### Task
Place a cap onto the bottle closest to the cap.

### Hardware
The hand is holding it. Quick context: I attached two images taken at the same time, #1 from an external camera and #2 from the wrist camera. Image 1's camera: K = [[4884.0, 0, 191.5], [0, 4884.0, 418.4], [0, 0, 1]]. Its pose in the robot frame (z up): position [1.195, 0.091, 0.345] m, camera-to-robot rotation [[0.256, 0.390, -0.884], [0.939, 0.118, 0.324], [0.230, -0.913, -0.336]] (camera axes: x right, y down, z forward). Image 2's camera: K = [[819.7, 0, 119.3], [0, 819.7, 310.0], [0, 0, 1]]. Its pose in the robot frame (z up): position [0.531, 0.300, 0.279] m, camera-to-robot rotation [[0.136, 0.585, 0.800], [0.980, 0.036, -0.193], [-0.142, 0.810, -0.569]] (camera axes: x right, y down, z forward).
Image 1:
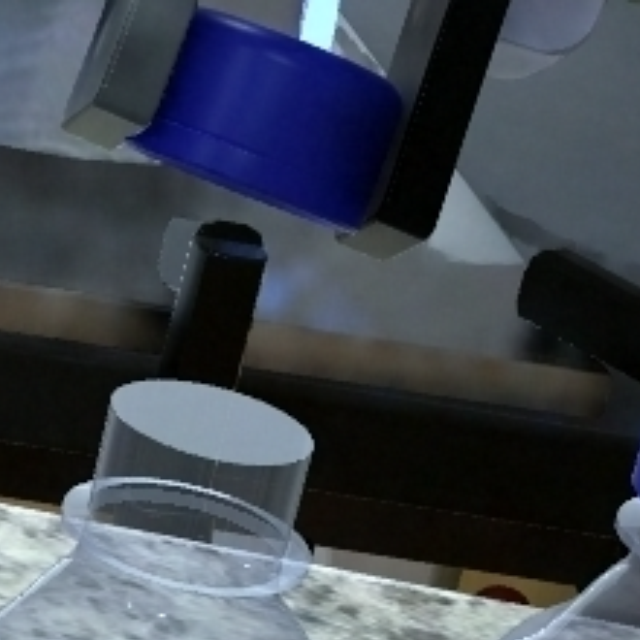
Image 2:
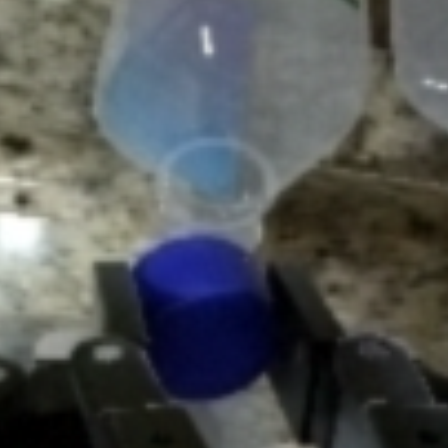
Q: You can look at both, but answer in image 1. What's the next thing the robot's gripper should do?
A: Tilt the cap's tail end 7° left and 19° to the near side, pivoting on its leading end. Move the cap 4.0 mm right and 8.4 mm to the near side. Then guide it straight on.
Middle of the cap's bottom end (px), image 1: (236, 188)
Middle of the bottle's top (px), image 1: (212, 421)
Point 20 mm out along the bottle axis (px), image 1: (251, 266)
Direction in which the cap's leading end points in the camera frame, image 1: [-0.36, 0.93, 0.01]
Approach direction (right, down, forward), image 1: [-0.23, 0.91, 0.34]
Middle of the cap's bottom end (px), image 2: (193, 296)
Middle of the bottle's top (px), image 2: (209, 230)
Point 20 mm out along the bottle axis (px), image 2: (201, 298)
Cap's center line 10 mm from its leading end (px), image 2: (199, 326)
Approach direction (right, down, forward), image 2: [0.14, -0.81, 0.57]
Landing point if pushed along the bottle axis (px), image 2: (203, 204)
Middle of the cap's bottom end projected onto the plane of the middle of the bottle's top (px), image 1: (185, 390)
